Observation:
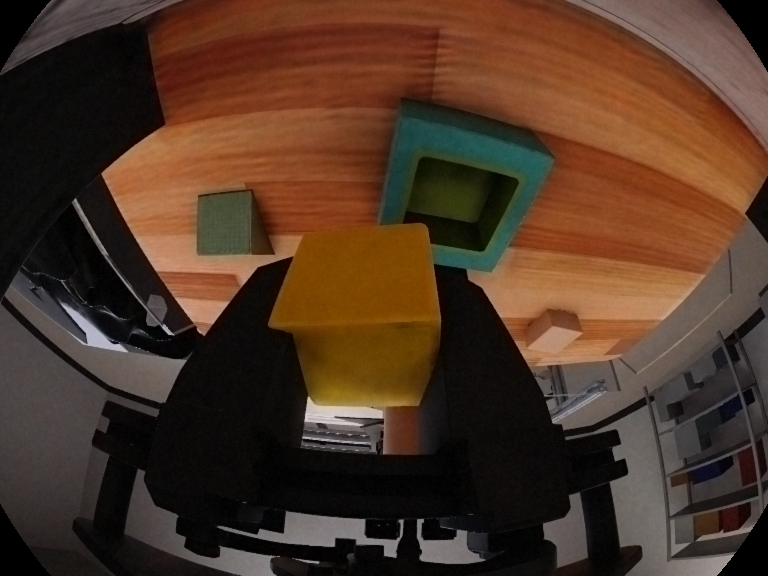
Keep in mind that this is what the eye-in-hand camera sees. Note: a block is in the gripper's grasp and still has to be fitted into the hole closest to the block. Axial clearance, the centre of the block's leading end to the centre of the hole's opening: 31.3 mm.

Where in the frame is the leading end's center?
x=371, y=275
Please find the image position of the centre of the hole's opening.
x=457, y=209
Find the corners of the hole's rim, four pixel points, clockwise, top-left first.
x=420, y=155, x=520, y=179, x=483, y=252, x=398, y=238
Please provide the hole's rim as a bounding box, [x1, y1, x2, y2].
[398, 155, 520, 252]
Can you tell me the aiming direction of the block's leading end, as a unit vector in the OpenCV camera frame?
[0.03, -0.68, 0.73]
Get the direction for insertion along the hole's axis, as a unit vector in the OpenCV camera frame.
[0.04, -0.78, 0.63]
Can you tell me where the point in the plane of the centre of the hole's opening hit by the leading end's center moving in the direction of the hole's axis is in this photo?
x=377, y=203
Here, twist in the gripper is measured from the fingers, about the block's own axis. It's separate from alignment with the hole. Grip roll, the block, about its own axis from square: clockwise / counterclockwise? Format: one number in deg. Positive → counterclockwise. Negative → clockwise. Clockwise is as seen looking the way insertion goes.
+11
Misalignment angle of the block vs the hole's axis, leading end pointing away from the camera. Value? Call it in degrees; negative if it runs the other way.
+8
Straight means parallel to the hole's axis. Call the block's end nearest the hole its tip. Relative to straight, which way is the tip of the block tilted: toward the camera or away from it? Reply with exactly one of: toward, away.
away
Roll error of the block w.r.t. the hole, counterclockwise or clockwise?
Counterclockwise
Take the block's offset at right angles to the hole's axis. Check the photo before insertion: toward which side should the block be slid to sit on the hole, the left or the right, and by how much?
The right, 26.0 mm
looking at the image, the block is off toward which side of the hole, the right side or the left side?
the left side
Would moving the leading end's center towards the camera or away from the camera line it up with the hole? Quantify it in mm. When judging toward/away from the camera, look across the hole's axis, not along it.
4.9 mm away
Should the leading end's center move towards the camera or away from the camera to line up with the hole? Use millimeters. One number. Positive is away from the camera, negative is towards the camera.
+4.9
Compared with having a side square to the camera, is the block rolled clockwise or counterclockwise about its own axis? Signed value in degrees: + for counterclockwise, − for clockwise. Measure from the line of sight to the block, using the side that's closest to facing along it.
+12
